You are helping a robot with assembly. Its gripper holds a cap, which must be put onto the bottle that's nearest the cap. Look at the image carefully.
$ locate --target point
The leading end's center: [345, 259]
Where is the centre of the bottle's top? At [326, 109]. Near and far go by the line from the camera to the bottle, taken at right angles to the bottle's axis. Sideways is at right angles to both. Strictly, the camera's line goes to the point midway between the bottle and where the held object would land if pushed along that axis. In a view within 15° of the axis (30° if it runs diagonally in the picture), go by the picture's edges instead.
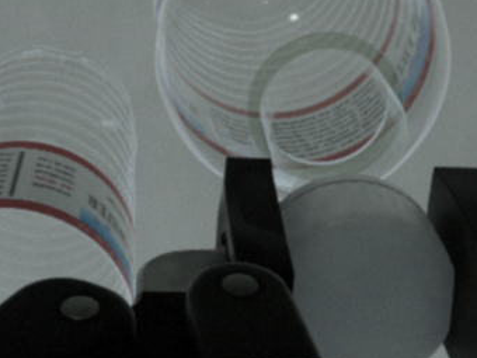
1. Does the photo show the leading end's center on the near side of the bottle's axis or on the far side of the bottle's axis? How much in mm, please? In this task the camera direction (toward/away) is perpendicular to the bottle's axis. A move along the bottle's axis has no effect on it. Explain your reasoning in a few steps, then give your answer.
Leading end at [345, 259], bottle at [326, 109]
Gap along the axis ≈ 41.3 mm
Pushed straight on, it lands at [305, 155]
Its miss has a component of 34.9 px to the far side
Scale that way ≈ 4.87 px/mm
Offset = 34.9 / 4.87 = 7.2 mm
So: 7.2 mm to the far side

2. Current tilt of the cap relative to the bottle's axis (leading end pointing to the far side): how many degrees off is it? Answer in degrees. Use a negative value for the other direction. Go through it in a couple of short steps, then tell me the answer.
If it were straight, the cap would be seen about 30° from end-on
It's seen about 27° from end-on
Its back end leans 30 - 27 = 3° to the near side, so its leading end points to the far side
So: +3
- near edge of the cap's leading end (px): [311, 181]
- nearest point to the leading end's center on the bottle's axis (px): [371, 204]
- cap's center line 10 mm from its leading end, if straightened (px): [358, 292]
